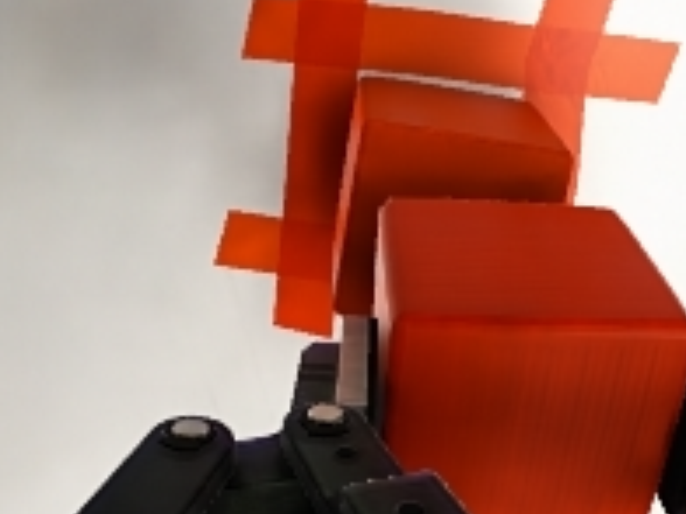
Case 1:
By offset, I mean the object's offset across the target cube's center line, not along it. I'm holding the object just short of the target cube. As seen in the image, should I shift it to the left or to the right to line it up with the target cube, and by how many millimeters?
To the left, 4.3 mm
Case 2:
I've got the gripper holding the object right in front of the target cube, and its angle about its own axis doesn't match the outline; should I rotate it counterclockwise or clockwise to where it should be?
Rotate it 7° clockwise.
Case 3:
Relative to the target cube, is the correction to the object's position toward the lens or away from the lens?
Toward the lens
